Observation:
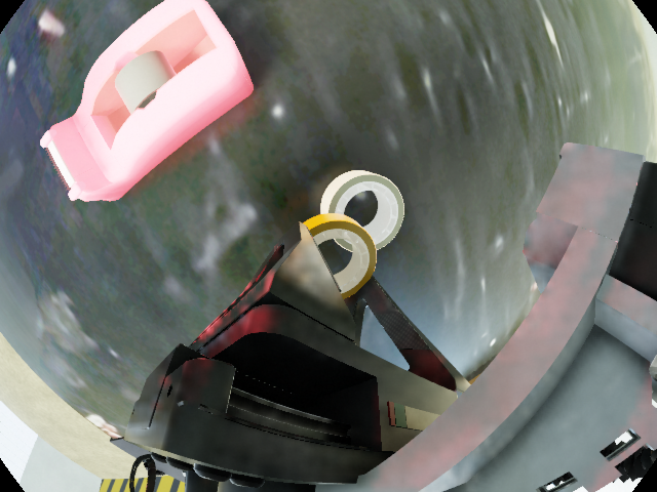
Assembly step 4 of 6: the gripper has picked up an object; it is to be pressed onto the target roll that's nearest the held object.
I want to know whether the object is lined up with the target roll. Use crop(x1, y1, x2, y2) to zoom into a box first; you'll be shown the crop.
crop(170, 140, 460, 430)
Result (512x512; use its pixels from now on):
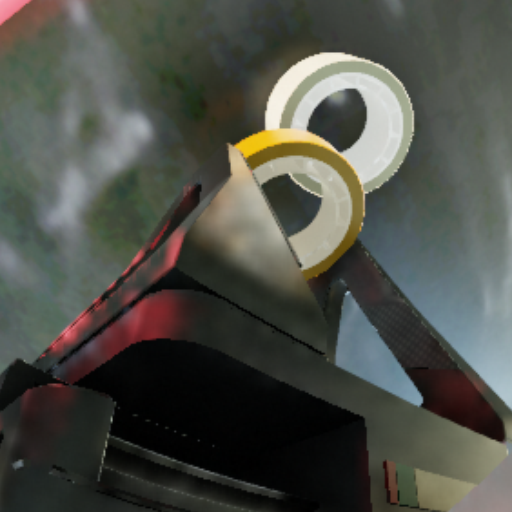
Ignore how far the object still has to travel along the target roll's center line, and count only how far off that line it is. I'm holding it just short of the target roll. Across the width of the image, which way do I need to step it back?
To the right.
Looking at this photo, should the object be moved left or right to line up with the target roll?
It should be moved right.
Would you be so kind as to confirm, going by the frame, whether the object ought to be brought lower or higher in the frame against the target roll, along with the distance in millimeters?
Higher, 18.8 mm
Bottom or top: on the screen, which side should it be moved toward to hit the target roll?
top
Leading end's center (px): (280, 199)
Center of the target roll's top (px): (349, 131)
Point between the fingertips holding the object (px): (283, 206)
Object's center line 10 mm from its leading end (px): (288, 214)
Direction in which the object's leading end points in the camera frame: [-0.22, -0.37, 0.90]
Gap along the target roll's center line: 1.0 mm
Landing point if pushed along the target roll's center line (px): (279, 198)
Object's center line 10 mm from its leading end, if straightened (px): (288, 214)
